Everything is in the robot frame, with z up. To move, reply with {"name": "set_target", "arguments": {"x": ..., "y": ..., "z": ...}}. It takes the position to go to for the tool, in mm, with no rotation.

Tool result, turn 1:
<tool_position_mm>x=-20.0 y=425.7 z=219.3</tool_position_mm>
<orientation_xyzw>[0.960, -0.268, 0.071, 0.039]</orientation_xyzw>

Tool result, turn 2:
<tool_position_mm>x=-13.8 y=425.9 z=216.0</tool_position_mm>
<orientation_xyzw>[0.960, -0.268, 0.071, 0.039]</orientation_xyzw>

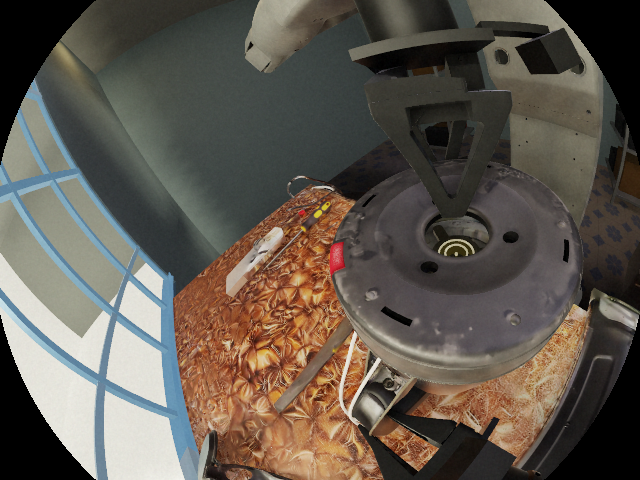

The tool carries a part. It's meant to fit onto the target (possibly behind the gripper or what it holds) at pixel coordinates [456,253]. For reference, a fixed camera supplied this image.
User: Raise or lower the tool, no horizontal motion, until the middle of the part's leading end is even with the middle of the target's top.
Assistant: {"name": "set_target", "arguments": {"x": -13.8, "y": 425.9, "z": 212.7}}
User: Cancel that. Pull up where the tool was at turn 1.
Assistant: x=-20.0 y=425.7 z=219.3
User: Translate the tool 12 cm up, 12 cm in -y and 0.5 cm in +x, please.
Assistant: {"name": "set_target", "arguments": {"x": -8.8, "y": 305.9, "z": 336.0}}
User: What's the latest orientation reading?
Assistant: [0.960, -0.268, 0.071, 0.039]
